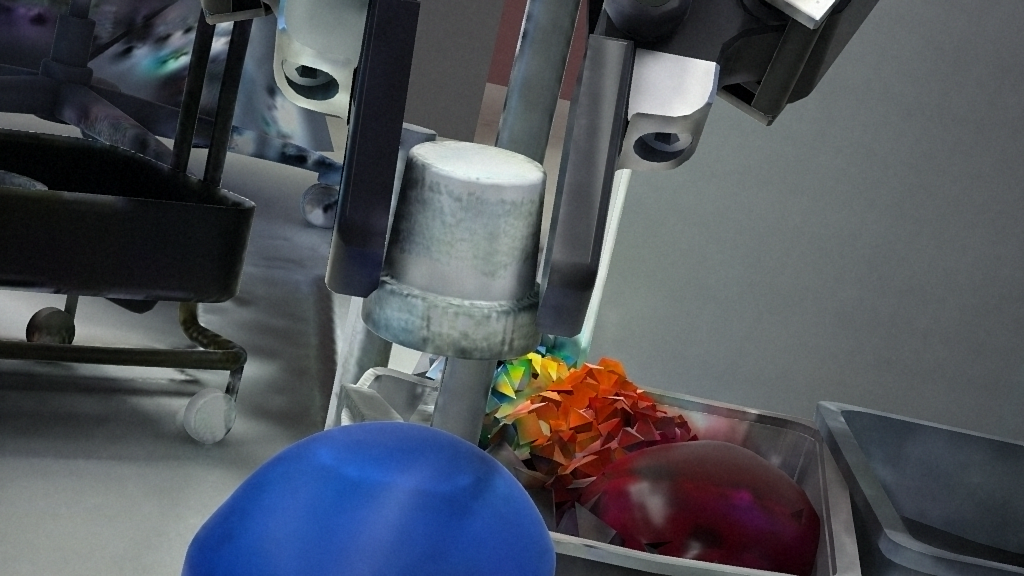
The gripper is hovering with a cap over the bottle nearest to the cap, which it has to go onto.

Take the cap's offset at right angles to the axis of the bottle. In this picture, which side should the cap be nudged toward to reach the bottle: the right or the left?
It should be nudged toward the left.
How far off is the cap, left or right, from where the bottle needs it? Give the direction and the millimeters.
1.0 mm right
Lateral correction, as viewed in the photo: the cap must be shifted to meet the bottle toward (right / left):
Left
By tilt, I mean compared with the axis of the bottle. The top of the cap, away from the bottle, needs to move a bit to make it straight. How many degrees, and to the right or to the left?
3° to the right
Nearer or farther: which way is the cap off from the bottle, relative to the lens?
Nearer
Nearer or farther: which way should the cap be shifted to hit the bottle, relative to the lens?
Farther
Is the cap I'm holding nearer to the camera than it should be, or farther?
It's nearer than it should be.
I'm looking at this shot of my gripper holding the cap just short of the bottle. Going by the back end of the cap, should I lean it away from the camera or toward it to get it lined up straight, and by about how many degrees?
Away from the camera, 8°
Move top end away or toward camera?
away
